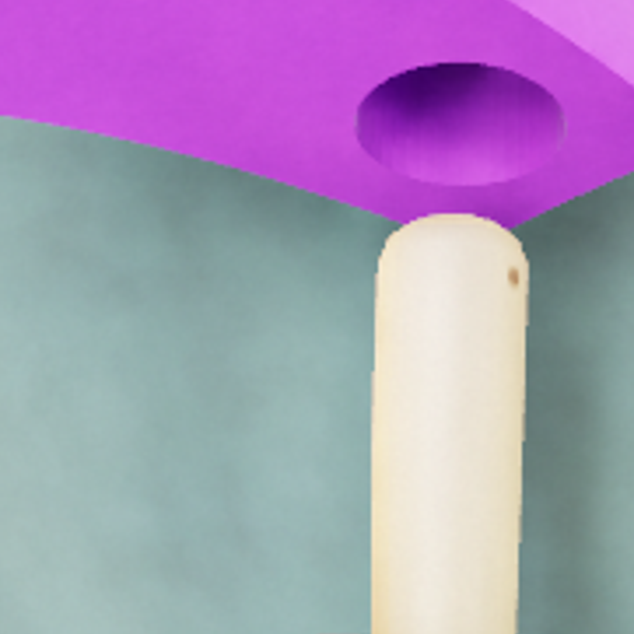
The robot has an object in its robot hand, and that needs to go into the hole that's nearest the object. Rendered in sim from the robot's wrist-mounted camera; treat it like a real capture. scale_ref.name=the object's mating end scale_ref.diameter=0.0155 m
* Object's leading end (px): x=454, y=222
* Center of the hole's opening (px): x=460, y=129
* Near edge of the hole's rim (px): x=463, y=62
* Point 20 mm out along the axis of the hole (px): x=454, y=299
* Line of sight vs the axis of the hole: 51°
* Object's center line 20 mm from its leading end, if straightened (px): x=449, y=392
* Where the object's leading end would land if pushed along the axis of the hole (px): x=456, y=177
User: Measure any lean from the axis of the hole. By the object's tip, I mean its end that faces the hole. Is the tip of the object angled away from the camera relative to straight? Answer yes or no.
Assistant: no
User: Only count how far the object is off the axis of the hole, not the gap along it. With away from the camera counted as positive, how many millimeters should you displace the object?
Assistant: -8.9 mm
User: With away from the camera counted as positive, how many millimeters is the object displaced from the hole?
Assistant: 8.9 mm
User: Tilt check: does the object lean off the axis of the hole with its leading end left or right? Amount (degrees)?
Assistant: 0°
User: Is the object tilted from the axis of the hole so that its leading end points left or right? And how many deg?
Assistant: 0°
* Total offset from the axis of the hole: 8.9 mm
